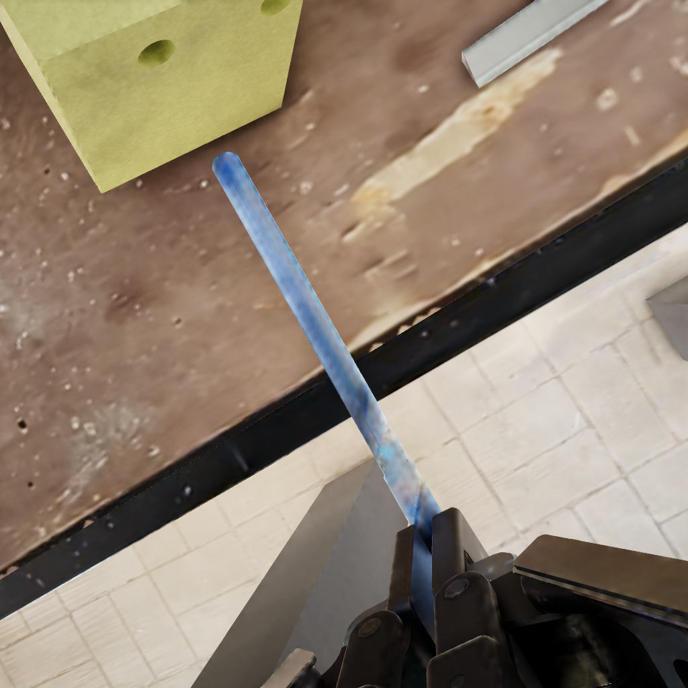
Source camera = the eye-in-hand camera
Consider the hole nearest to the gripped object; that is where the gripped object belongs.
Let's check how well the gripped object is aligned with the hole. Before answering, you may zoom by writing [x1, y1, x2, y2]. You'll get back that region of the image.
[20, 0, 340, 320]
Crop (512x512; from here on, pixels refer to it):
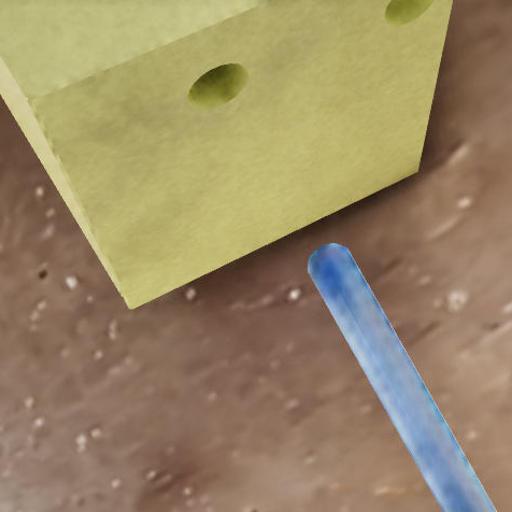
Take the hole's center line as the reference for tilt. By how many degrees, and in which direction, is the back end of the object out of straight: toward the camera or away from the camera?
3°, toward the camera
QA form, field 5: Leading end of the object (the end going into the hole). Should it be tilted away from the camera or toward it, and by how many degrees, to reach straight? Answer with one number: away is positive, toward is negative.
-3°
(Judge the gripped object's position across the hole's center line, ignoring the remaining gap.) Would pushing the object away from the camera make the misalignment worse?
Yes
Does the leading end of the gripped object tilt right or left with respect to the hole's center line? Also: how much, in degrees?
right, 2°
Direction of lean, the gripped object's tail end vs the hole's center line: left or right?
left
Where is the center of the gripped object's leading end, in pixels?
(324,253)
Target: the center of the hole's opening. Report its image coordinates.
(218,87)
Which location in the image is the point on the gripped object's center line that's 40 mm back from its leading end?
(436,452)
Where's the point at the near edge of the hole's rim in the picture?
(208,70)
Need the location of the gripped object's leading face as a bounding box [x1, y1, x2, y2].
[303, 239, 344, 266]
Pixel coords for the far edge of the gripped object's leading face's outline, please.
(328,261)
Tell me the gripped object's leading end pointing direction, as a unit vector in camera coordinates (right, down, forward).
[-0.49, -0.87, 0.06]
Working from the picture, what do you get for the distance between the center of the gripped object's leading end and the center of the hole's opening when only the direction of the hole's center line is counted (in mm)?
32.2 mm
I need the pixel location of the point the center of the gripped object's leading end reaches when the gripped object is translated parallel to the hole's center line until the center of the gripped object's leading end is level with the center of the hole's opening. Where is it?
(228,94)
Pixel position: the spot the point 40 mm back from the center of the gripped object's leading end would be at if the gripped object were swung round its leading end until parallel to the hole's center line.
(443,451)
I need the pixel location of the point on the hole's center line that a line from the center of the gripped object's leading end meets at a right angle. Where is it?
(316,249)
